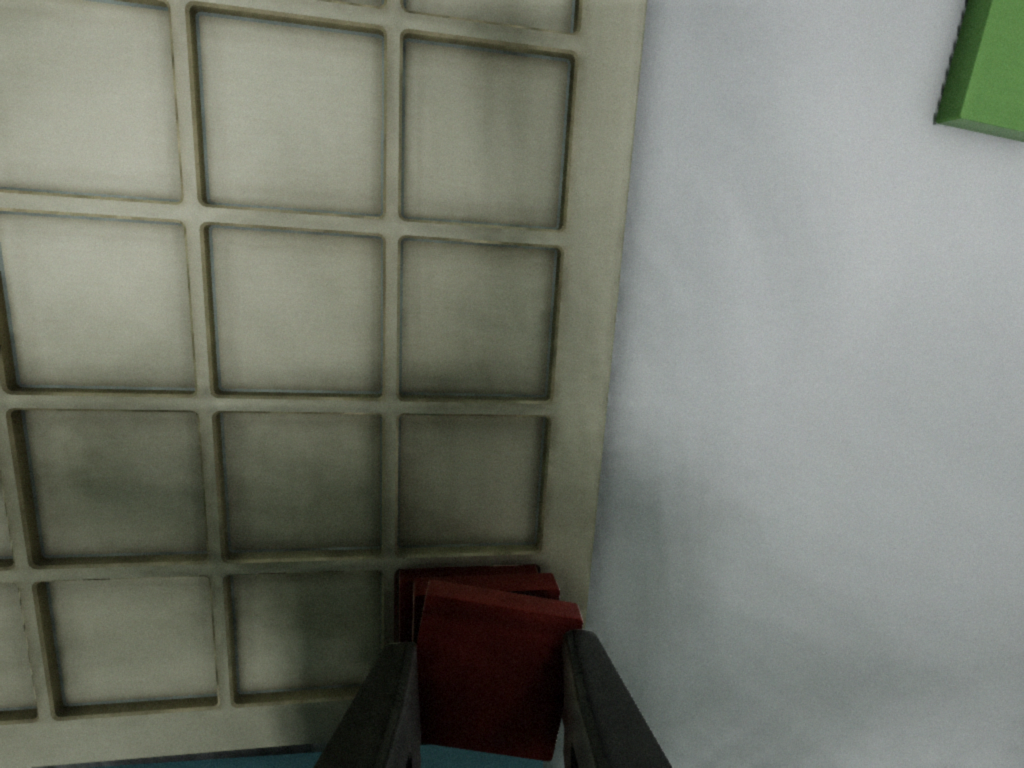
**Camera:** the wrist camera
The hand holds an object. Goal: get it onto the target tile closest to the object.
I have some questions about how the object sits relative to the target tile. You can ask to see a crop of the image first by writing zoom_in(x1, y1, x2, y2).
zoom_in(310, 460, 570, 720)
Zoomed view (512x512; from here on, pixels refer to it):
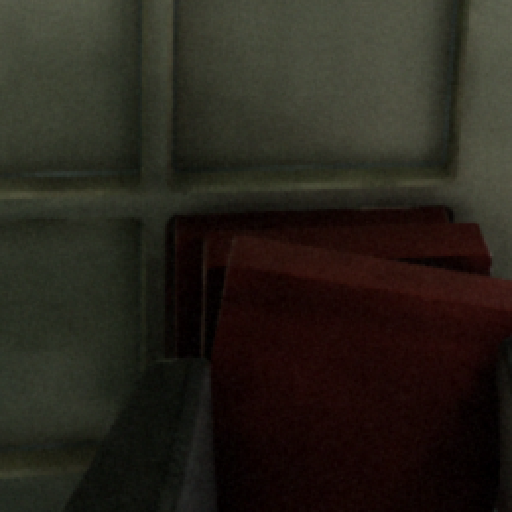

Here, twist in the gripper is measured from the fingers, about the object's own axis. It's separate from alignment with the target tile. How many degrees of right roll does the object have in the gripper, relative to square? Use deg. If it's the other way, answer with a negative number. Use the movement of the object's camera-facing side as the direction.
12

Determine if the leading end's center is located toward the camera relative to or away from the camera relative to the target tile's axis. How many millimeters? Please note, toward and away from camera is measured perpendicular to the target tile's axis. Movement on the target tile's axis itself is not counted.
2.2 mm toward

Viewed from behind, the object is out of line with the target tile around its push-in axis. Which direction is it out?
Clockwise

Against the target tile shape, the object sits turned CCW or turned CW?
CW

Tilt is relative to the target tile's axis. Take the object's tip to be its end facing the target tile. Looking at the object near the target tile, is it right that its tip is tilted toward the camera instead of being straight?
No

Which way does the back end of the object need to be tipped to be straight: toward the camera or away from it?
The back end needs to be tipped away from the camera.

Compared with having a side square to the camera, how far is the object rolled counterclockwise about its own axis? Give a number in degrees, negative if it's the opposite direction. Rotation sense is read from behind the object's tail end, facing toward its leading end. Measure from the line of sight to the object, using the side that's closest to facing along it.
-12

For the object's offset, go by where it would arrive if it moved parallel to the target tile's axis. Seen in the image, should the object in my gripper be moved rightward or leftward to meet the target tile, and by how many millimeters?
Leftward, 0.7 mm
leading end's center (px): [355, 394]
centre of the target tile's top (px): [345, 385]
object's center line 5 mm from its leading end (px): [355, 432]
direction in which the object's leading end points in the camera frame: [-0.04, -0.14, 0.99]
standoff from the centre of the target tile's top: 4.0 mm
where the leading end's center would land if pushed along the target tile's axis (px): [348, 363]
